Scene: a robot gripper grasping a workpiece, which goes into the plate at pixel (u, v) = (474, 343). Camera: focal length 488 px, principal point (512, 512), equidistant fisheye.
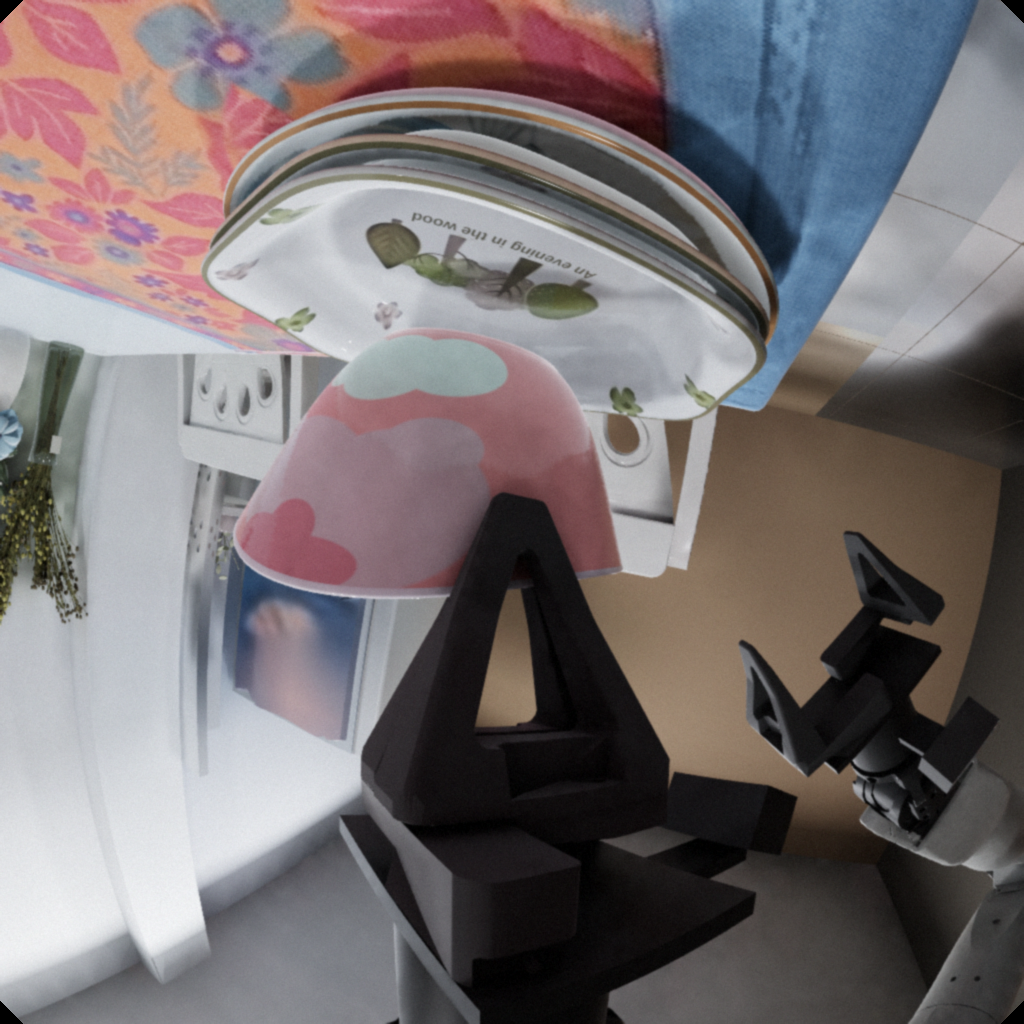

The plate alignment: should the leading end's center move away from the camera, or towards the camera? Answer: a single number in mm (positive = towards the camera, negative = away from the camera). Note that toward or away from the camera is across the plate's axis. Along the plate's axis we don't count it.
+11.3
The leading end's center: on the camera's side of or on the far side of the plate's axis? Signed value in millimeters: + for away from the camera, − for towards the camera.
+11.3
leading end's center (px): (471, 359)
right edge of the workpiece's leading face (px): (558, 380)
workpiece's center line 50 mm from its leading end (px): (443, 486)
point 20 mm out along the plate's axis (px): (461, 394)
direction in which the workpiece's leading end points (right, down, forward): [0.20, -0.98, -0.03]
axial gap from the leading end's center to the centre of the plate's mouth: 3.6 mm
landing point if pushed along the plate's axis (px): (473, 351)
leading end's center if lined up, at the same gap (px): (472, 352)
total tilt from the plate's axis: 1°
